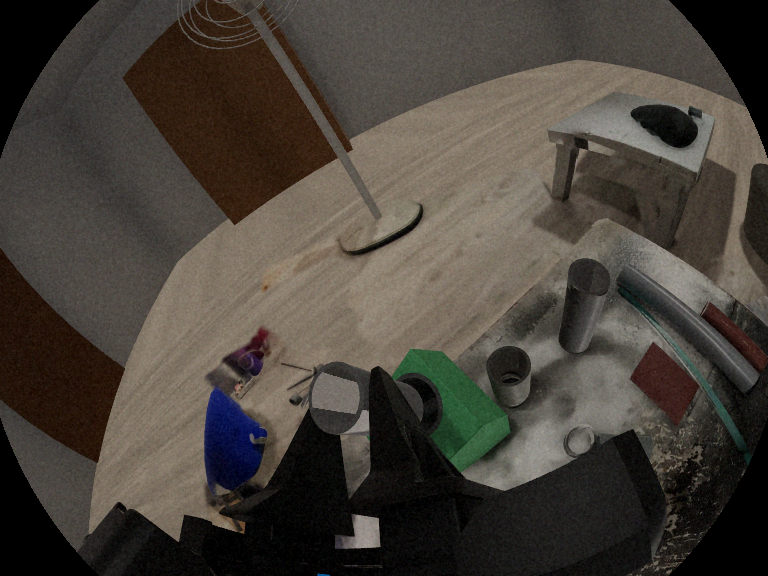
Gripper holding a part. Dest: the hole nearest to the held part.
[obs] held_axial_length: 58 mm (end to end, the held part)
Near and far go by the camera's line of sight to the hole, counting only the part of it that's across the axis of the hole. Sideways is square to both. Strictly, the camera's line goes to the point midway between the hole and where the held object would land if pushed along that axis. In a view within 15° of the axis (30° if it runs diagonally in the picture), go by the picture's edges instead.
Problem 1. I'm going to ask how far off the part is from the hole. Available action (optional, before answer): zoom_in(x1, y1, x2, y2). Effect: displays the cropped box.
zoom_in(290, 310, 480, 500)
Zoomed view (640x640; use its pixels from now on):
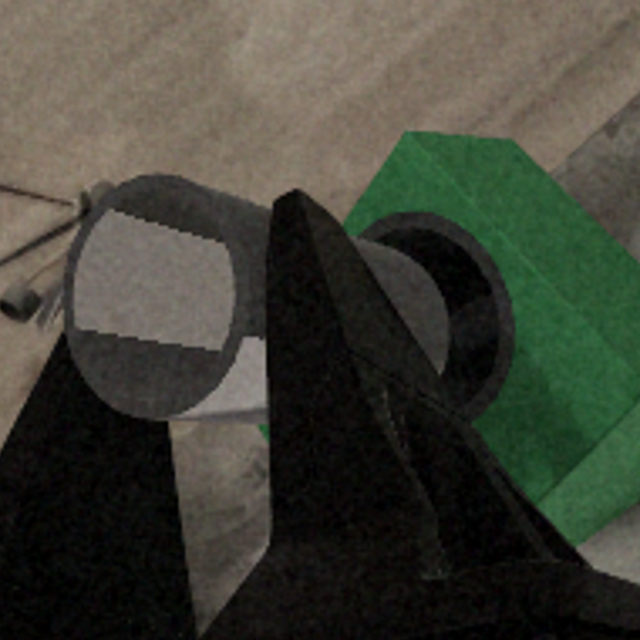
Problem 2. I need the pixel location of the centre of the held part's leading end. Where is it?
[364, 333]
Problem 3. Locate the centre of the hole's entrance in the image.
[416, 322]
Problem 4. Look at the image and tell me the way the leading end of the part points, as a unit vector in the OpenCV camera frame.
[0.54, 0.43, 0.73]
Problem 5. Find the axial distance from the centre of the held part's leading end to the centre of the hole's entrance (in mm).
17.2
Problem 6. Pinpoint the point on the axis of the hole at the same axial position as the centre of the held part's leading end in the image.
[357, 330]
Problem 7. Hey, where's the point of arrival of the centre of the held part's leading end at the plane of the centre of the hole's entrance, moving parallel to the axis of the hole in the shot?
[424, 325]
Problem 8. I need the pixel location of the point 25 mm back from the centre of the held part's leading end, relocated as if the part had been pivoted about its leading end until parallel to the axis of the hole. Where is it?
[261, 345]
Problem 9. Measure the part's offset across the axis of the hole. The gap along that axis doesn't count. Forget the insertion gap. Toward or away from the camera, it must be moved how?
Away from the camera
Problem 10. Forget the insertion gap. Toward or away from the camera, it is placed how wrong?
Too much toward the camera
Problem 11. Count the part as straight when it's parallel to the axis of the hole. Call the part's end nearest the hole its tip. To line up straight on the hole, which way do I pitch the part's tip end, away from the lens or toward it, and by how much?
Toward the lens, 13°
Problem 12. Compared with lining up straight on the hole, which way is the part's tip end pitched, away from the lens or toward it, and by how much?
Away from the lens, 13°
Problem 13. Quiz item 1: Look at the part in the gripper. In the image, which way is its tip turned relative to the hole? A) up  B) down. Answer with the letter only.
B
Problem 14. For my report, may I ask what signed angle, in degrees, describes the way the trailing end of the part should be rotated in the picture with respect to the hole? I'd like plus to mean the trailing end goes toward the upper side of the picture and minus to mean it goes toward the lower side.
-8°
